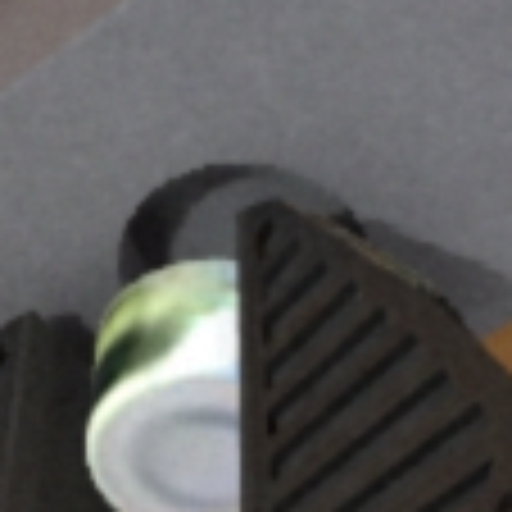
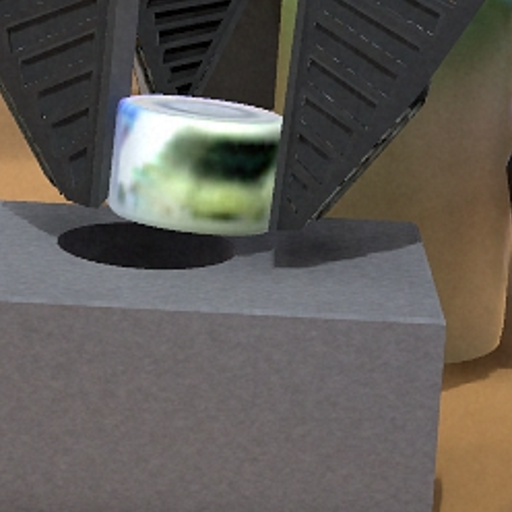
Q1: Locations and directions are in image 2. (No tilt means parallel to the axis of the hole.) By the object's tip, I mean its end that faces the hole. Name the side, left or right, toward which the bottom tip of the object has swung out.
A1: left
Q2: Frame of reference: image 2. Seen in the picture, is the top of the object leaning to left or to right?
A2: right
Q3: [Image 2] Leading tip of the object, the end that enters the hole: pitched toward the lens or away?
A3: Toward the lens
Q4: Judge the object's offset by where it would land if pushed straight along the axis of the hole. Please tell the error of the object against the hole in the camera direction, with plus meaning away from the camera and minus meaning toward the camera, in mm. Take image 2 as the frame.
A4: +3.6 mm
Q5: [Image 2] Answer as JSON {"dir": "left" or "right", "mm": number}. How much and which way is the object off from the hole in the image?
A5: {"dir": "right", "mm": 5.6}
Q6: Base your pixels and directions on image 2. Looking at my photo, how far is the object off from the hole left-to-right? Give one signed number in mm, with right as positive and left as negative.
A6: +5.6 mm
